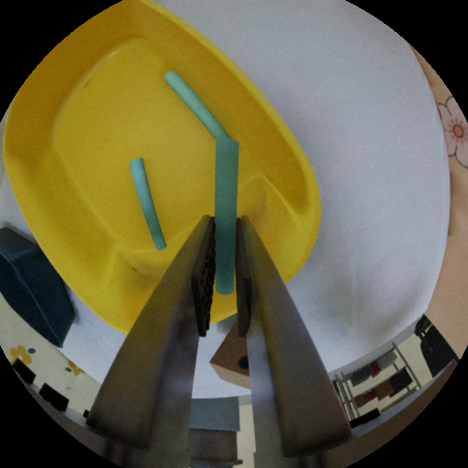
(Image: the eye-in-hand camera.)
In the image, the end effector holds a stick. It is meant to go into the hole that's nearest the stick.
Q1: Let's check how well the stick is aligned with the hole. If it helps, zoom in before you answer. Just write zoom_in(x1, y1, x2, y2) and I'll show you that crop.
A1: zoom_in(140, 190, 330, 380)
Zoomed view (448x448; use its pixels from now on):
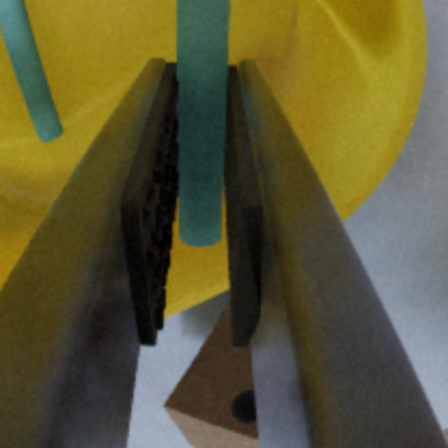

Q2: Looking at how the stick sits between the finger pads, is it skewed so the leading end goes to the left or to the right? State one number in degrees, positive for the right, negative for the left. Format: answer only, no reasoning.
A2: 0

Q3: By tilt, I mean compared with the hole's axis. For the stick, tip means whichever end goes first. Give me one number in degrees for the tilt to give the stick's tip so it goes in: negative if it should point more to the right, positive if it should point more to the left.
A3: -15°

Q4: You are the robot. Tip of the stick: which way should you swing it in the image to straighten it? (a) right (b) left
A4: a

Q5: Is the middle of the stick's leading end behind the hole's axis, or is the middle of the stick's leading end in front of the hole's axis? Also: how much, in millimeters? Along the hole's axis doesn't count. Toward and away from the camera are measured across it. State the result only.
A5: 4.7 mm behind

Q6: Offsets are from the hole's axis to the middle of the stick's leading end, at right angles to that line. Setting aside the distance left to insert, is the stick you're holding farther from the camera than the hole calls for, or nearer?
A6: Farther

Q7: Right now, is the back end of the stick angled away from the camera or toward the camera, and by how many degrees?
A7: Away from the camera, 9 degrees

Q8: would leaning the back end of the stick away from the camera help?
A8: no
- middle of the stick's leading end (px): (200, 237)
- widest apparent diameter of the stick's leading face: 42 px
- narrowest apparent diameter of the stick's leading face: 20 px
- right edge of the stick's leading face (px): (221, 236)
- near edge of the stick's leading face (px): (204, 247)
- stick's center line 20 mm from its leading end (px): (200, 150)
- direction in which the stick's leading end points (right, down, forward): [-0.02, 0.98, 0.18]
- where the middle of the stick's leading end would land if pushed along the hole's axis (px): (250, 394)
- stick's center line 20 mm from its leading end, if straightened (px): (177, 159)
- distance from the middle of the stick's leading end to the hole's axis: 4.8 mm
